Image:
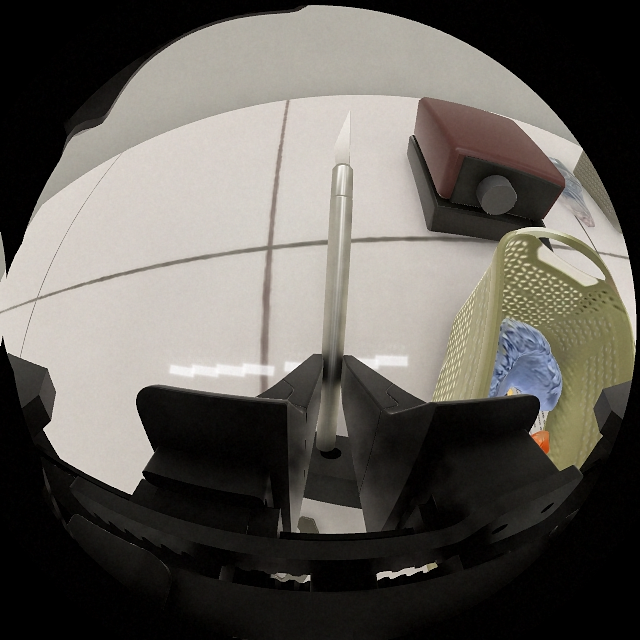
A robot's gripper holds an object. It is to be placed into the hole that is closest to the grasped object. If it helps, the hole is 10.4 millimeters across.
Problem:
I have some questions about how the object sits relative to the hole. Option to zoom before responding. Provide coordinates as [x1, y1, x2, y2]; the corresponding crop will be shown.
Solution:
[270, 380, 380, 490]
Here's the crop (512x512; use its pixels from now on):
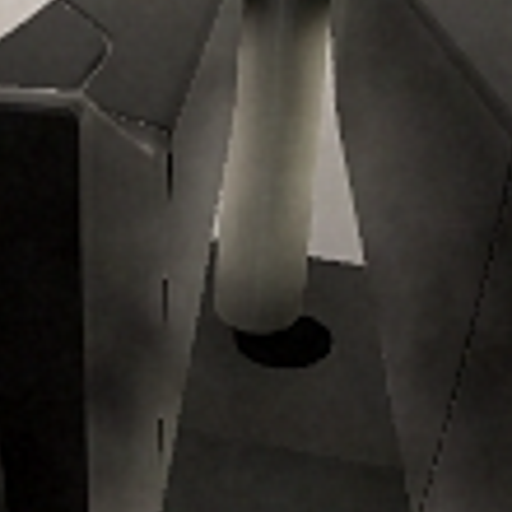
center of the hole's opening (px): (283, 339)
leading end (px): (257, 312)
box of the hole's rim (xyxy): [233, 310, 333, 369]
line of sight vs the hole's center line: 53°
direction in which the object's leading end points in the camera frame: [-0.05, 0.98, 0.16]
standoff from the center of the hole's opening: 1 mm
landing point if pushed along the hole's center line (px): (256, 322)
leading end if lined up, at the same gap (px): (284, 328)

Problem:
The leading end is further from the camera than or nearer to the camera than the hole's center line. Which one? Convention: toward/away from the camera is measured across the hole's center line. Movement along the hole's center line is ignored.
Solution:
further

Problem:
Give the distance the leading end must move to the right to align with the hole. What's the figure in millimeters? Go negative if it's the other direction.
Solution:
3

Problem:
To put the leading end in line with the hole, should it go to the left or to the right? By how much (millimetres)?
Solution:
right, 3 mm
